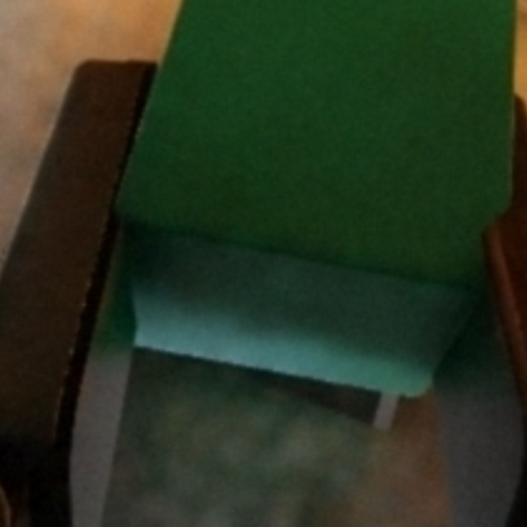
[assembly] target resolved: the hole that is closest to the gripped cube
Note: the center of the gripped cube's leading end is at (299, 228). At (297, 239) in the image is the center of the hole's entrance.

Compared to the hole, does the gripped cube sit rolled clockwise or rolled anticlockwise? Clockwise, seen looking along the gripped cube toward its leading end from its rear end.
Anticlockwise
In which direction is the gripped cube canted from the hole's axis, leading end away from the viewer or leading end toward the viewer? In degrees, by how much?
Toward, 1°
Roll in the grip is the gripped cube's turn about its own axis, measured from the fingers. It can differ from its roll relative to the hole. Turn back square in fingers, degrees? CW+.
-7°
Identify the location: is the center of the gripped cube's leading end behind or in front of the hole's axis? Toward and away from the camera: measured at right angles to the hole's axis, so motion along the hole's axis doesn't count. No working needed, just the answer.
In front
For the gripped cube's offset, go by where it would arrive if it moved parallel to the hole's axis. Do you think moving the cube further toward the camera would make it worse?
Yes
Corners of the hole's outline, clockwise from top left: (222, 81), (461, 168), (388, 432), (103, 323)
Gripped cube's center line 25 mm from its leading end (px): (334, 110)
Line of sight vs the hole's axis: 22°
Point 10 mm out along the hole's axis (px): (307, 202)
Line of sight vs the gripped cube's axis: 24°
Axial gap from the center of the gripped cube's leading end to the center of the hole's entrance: 4.8 mm
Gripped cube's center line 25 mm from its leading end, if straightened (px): (330, 113)
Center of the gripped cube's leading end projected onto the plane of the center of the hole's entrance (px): (294, 245)
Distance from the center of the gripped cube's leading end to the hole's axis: 0.8 mm
